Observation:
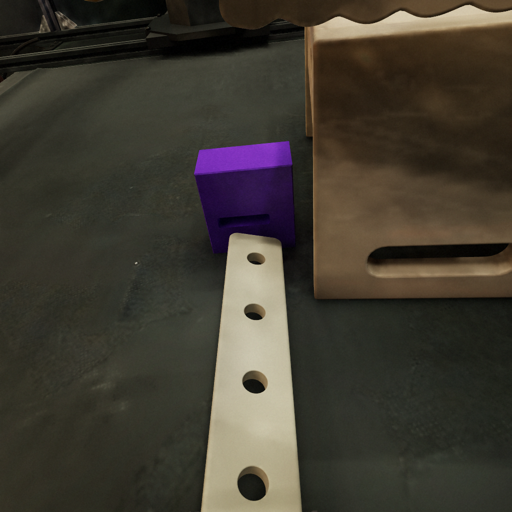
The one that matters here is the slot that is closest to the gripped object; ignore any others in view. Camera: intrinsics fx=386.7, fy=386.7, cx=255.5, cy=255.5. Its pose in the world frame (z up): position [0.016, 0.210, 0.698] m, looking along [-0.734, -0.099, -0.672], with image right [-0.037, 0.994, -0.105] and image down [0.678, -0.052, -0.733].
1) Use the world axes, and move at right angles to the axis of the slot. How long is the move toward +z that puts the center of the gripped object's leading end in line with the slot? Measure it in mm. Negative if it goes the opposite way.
+4.2
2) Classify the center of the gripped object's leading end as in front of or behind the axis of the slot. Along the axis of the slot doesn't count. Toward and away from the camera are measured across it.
Behind
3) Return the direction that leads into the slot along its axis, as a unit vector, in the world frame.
[-1.00, -0.04, 0.00]
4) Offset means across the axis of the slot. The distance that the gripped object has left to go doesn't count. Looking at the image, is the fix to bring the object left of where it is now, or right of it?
The fix is to bring it left.
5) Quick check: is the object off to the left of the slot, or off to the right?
It's off to the right.
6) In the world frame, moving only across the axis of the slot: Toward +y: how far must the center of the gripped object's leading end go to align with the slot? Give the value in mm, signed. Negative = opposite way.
-6.1
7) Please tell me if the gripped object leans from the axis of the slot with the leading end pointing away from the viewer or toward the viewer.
Away
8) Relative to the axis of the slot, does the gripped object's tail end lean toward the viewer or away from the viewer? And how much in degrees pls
3 degrees toward
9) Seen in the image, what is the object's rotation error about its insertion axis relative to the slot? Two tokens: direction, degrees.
clockwise 15
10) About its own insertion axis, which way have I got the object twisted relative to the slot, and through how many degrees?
Clockwise, through 15 degrees.
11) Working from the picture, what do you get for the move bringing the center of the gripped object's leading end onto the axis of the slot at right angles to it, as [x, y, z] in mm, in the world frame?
[0.2, -6.1, 4.2]
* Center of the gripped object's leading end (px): (254, 238)
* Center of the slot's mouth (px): (243, 221)
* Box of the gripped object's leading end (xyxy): [231, 231, 278, 245]
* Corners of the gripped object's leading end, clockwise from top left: (232, 231), (278, 236), (276, 245), (231, 240)
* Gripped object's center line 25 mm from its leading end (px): (254, 267)
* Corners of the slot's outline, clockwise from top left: (216, 218), (269, 213), (270, 223), (218, 228)
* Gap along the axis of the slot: 11.9 mm
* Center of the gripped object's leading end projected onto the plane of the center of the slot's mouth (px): (254, 225)
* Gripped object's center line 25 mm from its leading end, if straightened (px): (254, 268)
